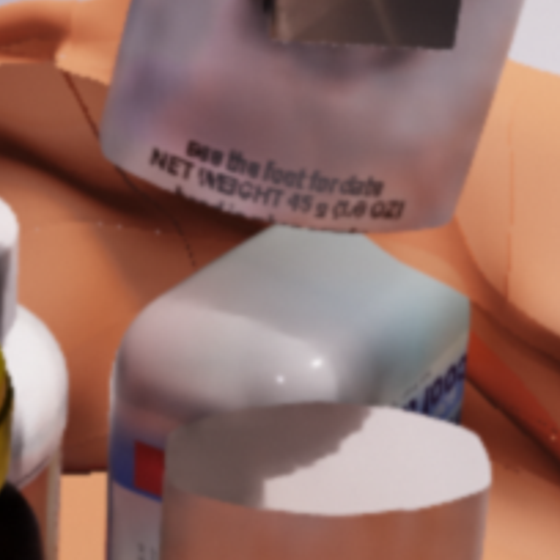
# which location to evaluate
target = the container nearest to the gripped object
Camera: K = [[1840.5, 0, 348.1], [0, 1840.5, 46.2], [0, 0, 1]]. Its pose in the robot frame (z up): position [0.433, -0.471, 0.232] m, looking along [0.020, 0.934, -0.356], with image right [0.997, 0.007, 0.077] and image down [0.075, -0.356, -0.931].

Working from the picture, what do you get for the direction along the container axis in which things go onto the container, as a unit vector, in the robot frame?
[0.00, 0.00, -1.00]
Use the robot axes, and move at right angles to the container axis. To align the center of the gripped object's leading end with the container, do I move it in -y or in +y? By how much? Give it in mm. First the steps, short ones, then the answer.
Move right ≈ 9.1 mm, along [1.00, -0.01, 0.00]
Move away from the camera ≈ -18.6 mm, along [0.01, 1.00, 0.00]
y: 9.1 × -0.01 + -18.6 × 1.0 = -18.7 mm
Final answer: -y, 18.7 mm
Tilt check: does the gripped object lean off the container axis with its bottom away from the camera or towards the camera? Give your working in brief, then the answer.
If it were straight, the gripped object would be seen about 65° from end-on
It's seen about 61° from end-on
Its top leans 65 - 61 = 4° towards the camera, so its bottom points away from the camera
Final answer: Away
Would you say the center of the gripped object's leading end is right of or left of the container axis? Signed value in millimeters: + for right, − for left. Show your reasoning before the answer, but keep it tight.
Bottom at [278, 163], container at [327, 454]
Gap along the axis ≈ 30.6 mm
Pushed straight on, it lands at [263, 371]
Its miss has a component of 70.3 px left
Scale that way ≈ 7.74 px/mm
Offset = 70.3 / 7.74 = 9.1 mm
Final answer: -9.1
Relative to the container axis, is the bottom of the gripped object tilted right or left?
Left
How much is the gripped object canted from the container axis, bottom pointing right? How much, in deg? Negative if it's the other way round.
-11
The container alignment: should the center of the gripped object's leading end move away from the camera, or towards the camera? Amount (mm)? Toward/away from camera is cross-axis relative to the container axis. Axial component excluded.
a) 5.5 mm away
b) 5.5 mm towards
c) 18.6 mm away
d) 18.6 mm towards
d
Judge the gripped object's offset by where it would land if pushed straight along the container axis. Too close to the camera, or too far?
Too far.
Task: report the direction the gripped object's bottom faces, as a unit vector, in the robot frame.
[-0.19, 0.08, -0.98]
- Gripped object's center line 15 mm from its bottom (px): [307, 62]
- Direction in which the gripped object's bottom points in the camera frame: [-0.26, 0.87, 0.42]
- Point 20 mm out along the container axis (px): [340, 313]
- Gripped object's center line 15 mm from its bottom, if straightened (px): [285, 54]
